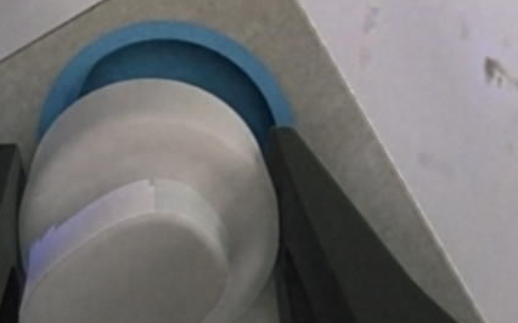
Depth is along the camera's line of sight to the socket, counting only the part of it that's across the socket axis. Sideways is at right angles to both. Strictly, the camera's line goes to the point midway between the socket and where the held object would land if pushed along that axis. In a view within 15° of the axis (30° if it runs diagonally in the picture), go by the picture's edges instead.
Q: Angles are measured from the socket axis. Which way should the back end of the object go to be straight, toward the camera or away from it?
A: Toward the camera, by 3.9°.
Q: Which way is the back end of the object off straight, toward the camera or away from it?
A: Away from the camera, by 3.9°.
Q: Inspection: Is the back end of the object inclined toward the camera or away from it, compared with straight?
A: The back end is inclined 3.9° away from the camera.
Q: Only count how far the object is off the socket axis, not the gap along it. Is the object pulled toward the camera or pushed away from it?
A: pushed
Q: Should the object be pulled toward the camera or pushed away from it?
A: pulled
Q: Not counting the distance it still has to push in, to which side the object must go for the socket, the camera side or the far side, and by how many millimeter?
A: To the camera side, 2.1 mm.
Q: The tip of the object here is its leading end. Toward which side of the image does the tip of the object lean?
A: Left
